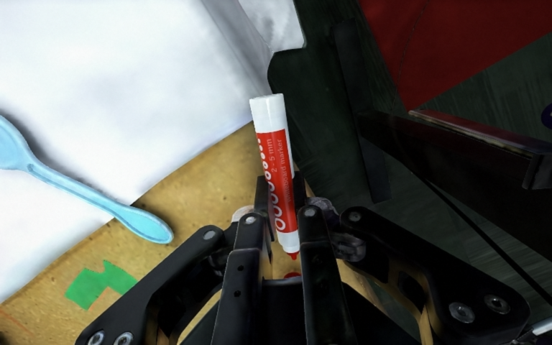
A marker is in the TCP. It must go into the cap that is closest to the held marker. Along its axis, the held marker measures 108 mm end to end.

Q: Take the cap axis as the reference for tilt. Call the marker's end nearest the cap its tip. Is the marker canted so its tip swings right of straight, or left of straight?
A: Right

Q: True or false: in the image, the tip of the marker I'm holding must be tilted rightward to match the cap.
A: False

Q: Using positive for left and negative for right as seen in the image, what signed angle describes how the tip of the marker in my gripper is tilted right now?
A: -7°
